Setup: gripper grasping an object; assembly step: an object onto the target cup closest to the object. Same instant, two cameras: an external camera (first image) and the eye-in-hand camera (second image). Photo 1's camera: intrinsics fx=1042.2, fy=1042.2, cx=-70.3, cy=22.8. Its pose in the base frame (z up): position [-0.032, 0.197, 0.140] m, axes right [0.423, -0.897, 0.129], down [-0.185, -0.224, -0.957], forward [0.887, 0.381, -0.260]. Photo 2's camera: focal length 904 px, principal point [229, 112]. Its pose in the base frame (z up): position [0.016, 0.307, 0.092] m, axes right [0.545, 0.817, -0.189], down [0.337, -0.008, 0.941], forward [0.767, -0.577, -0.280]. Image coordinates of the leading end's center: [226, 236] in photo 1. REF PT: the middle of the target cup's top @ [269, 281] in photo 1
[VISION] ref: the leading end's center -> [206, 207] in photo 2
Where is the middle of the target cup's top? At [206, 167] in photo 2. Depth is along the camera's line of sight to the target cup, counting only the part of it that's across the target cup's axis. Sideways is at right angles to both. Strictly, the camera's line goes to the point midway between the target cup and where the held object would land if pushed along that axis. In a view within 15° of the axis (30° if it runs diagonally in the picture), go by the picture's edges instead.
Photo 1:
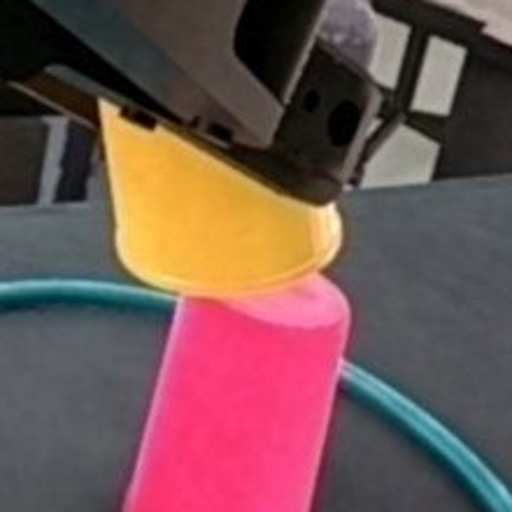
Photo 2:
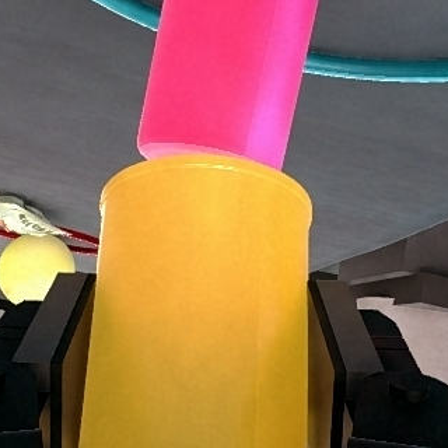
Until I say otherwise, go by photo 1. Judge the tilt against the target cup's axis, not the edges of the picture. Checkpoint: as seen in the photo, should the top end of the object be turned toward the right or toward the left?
right
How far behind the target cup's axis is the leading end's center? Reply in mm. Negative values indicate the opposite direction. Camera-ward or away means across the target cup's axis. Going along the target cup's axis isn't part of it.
-8.0
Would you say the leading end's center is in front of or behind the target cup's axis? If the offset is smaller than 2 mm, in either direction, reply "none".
In front
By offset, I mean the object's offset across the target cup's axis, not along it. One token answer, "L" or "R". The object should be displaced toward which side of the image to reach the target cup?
R
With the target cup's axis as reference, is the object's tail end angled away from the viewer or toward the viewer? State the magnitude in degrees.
Toward, 9°
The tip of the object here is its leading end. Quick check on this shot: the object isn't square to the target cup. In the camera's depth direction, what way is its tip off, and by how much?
Away from the camera, 9°
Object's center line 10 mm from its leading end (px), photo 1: [219, 184]
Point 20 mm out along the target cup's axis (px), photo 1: [293, 179]
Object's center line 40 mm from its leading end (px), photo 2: [193, 440]
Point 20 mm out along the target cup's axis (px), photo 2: [186, 270]
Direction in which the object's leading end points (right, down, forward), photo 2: [0.04, -0.83, 0.55]
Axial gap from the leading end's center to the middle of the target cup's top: 9.7 mm
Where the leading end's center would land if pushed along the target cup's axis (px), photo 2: [217, 155]
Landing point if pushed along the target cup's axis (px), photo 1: [214, 286]
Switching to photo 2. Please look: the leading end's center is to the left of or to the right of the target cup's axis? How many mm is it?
Right, 1.4 mm
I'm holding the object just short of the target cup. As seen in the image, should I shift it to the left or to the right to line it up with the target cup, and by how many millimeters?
To the left, 1.4 mm
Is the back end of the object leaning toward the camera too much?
Yes
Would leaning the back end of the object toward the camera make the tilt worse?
Yes
